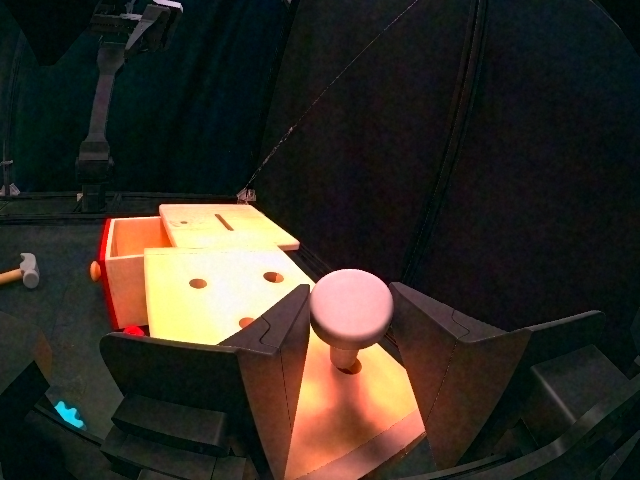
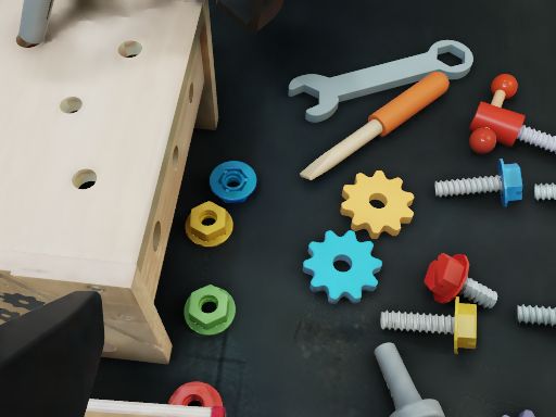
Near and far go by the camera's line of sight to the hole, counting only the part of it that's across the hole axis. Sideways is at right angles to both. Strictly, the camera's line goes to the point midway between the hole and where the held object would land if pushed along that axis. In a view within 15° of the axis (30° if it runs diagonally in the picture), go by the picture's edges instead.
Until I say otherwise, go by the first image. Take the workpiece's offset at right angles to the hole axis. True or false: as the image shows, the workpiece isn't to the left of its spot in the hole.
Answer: False
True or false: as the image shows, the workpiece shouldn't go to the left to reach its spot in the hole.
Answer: True
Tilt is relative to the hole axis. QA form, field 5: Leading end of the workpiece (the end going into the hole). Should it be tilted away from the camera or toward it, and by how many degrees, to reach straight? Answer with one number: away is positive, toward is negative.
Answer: -26°
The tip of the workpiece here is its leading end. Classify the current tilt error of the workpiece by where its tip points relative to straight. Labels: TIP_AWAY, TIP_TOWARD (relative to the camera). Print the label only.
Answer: TIP_AWAY
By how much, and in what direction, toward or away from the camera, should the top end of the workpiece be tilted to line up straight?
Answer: 26° away from the camera
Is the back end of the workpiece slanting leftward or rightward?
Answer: It slants leftward.
